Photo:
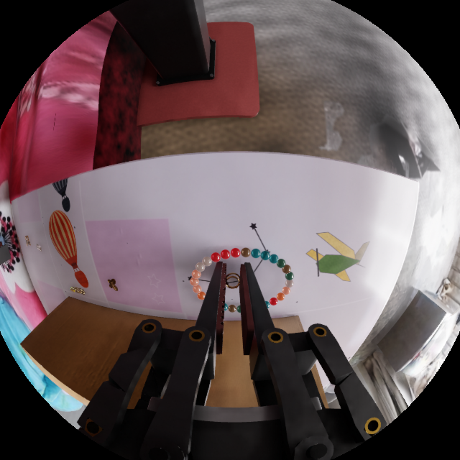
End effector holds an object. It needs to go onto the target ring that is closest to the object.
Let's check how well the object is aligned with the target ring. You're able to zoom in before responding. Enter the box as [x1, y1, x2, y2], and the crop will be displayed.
[180, 240, 280, 340]
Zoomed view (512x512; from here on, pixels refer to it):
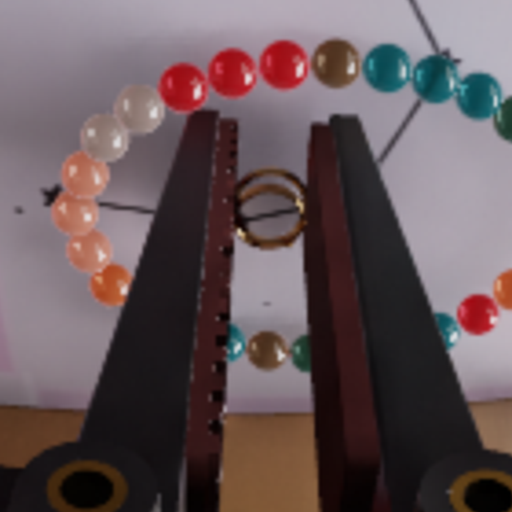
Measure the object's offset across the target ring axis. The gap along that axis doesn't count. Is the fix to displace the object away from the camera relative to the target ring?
Yes
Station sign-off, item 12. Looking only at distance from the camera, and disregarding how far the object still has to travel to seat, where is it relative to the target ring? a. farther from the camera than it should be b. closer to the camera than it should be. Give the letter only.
b
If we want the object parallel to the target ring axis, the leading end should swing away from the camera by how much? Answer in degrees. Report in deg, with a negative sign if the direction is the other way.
-22
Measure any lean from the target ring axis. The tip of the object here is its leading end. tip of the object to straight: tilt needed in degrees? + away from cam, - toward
-22°
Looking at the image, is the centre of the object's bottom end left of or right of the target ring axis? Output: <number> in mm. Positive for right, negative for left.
-0.3
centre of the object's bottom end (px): (268,206)
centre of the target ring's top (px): (270,222)
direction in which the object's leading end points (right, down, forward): [-0.01, 0.10, 0.99]
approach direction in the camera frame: [0.00, -0.28, 0.96]
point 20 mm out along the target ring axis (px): (271,297)
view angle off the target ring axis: 34°
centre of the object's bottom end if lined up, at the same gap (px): (270,239)
